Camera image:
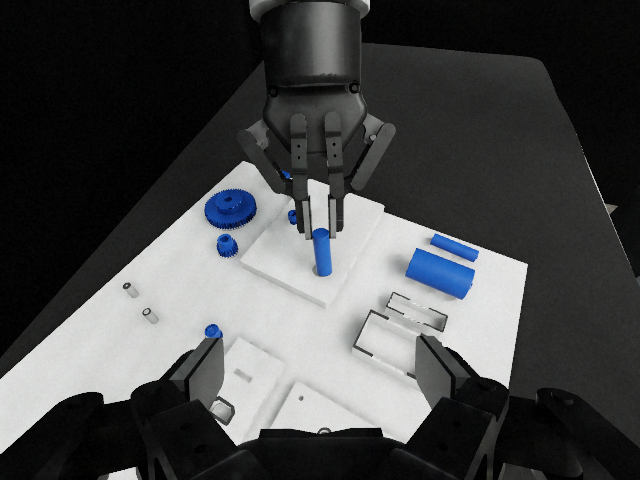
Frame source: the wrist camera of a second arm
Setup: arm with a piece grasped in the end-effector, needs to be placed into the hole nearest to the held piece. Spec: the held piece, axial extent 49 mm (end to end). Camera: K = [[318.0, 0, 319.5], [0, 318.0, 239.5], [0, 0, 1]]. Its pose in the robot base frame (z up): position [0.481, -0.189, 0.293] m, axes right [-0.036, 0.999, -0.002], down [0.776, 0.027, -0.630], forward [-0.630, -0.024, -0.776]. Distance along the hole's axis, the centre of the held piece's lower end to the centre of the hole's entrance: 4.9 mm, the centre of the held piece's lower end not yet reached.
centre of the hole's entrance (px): (320, 269)
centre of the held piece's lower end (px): (324, 271)
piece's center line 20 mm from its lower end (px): (322, 256)
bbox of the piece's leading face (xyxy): [316, 265, 332, 277]
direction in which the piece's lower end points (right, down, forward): [0.09, 0.77, 0.63]
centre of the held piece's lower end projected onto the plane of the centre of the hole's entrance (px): (324, 273)

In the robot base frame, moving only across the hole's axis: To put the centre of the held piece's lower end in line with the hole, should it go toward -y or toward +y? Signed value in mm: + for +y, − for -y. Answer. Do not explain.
-4

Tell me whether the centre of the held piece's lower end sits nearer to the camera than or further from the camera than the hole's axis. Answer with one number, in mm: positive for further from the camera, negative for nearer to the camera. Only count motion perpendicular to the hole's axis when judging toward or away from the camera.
-5

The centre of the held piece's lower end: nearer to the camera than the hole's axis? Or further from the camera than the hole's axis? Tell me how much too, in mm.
nearer, 5 mm

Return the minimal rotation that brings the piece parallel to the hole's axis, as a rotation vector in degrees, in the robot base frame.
[-5, 11, 0]

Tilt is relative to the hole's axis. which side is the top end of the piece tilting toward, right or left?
left

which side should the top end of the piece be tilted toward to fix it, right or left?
right

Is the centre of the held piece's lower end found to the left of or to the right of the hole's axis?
right

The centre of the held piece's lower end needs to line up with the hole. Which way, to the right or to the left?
left

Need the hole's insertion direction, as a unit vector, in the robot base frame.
[0.00, 0.00, -1.00]

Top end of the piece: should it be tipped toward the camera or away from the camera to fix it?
toward

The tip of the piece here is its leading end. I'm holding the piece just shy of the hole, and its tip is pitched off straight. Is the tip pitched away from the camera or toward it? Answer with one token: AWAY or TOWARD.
TOWARD

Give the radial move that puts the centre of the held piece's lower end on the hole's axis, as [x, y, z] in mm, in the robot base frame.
[-4.8, -4.1, 0.0]
